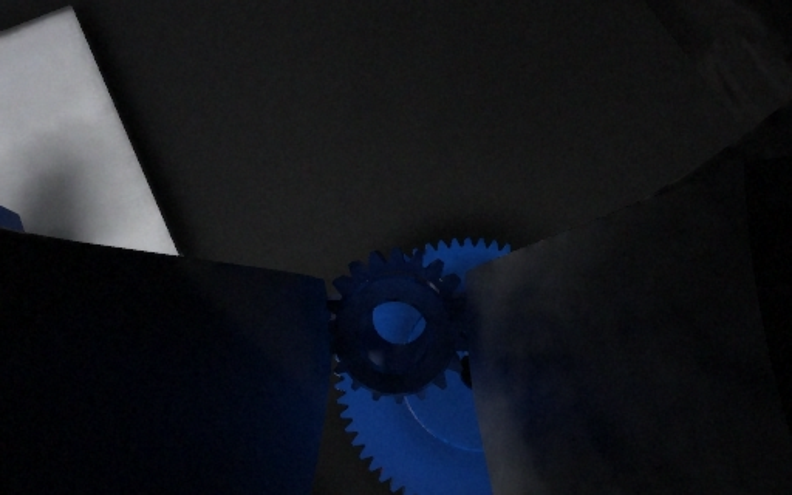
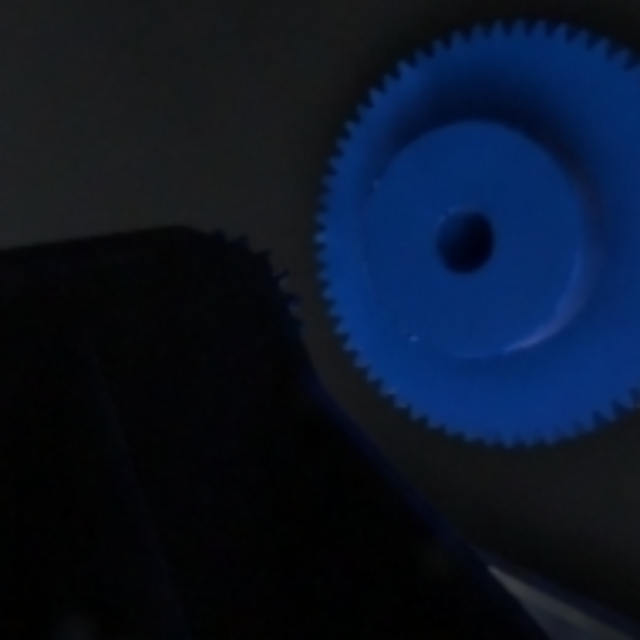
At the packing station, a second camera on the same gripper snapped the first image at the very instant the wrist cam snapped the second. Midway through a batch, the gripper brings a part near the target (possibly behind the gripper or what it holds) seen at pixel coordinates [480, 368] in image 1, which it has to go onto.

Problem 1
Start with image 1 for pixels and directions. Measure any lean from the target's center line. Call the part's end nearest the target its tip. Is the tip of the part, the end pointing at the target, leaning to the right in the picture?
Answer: Yes
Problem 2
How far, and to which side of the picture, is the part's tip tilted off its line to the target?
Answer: 3.9° to the right
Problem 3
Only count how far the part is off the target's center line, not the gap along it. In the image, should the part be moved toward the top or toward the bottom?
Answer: Bottom
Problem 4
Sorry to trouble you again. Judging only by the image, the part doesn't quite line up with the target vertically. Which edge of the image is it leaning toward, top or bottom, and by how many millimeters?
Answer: Top, 6.4 mm
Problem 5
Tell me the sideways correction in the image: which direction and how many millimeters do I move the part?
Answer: Right, 18.2 mm
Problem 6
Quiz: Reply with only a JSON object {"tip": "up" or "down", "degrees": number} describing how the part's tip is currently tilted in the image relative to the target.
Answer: {"tip": "up", "degrees": 14.5}
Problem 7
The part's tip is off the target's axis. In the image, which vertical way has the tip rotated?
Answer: Up
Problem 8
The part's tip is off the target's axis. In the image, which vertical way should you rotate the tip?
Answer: Down
